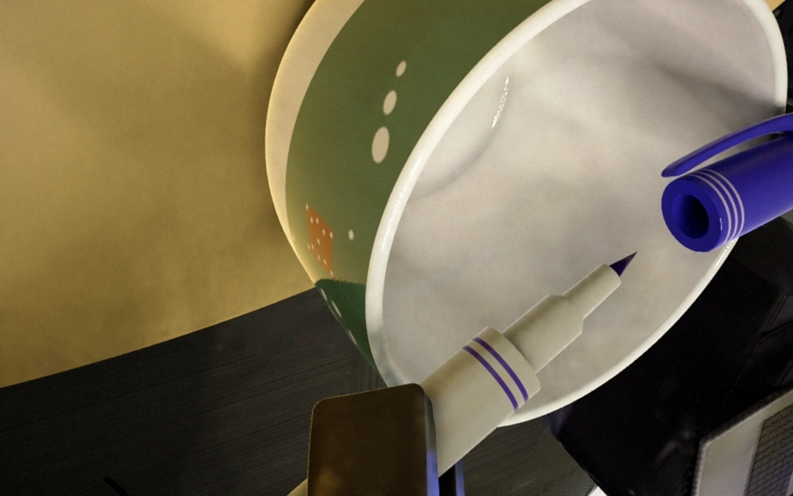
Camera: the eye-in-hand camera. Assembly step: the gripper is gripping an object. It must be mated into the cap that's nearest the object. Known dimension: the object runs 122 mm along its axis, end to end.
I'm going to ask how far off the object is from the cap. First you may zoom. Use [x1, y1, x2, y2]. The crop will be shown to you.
[453, 130, 793, 470]
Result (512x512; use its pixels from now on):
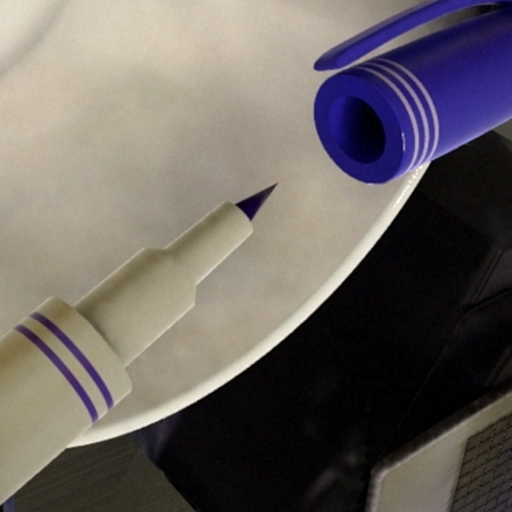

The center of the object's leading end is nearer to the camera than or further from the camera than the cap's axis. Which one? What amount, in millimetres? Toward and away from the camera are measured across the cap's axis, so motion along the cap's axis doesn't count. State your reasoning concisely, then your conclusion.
Leading end at x=279, y=182, cap at x=356, y=129
Gap along the axis ≈ 22.7 mm
Pushed straight in, it lands at x=401, y=124
Its miss has a component of 41.7 px nearer to the camera
Scale that way ≈ 4.73 px/mm
Offset = 41.7 / 4.73 = 8.8 mm
Final answer: nearer, 8.8 mm

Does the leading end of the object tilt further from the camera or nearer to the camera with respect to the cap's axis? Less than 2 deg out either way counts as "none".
nearer

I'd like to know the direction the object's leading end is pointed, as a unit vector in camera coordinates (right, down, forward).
[0.77, -0.60, 0.19]

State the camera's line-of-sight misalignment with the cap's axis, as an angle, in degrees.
51 deg

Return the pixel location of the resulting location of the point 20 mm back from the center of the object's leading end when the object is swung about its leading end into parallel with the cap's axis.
x=161, y=237

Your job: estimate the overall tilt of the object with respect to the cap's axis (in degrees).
17 deg
